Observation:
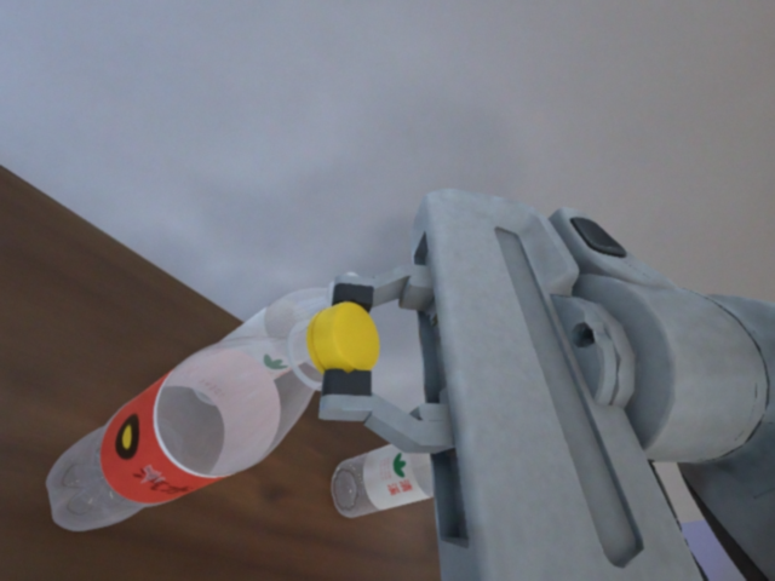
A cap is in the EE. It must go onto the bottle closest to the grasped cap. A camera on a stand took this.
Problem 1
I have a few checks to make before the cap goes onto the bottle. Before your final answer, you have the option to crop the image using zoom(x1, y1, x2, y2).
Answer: zoom(240, 280, 380, 420)
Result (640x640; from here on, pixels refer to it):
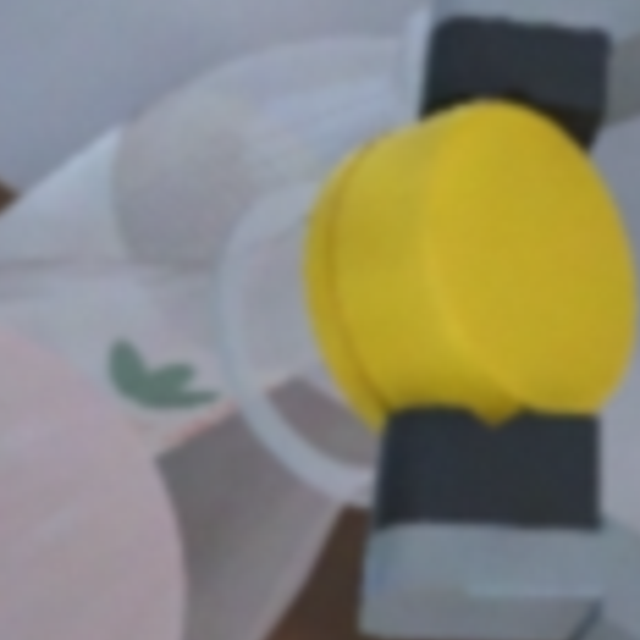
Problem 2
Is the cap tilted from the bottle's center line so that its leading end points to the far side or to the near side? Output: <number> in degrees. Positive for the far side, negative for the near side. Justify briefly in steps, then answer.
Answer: Leading end at (429, 294)
10 mm back along its center line: (508, 266)
If it were straight, that would be at (506, 249)
The difference has a component of 5.3 px to the near side
At about 5.96 px/mm, that's 5.3 / 5.96 = 0.9 mm
Its rear end leans asin(0.9 / 10) = 5° that way, so its leading end points to the far side
Answer: 5
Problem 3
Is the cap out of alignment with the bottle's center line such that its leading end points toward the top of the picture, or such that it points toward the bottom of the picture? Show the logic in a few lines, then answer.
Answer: Leading end at (429, 294)
10 mm back along its center line: (508, 266)
If it were straight, that would be at (506, 249)
The difference has a component of 15.4 px toward the bottom of the picture
At about 10.89 px/mm, that's 15.4 / 10.89 = 1.4 mm
Its rear end leans asin(1.4 / 10) = 8° that way, so its leading end points toward the top of the picture
Answer: up
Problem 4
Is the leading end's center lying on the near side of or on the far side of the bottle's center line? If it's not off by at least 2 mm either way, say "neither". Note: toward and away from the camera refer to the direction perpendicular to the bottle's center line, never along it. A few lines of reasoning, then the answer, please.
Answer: Leading end at (429, 294), bottle at (364, 331)
Gap along the axis ≈ 8.8 mm
Pushed straight on, it lands at (364, 332)
Its miss has a component of 0.1 px to the near side
Scale that way ≈ 6.78 px/mm
Offset = 0.1 / 6.78 = 0.0 mm
Answer: neither
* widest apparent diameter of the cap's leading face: 331 px
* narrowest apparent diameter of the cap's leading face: 221 px
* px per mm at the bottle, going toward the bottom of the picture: 10.3
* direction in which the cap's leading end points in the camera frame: [-0.82, 0.35, 0.46]
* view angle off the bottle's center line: 51 degrees
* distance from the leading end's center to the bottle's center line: 0.1 mm
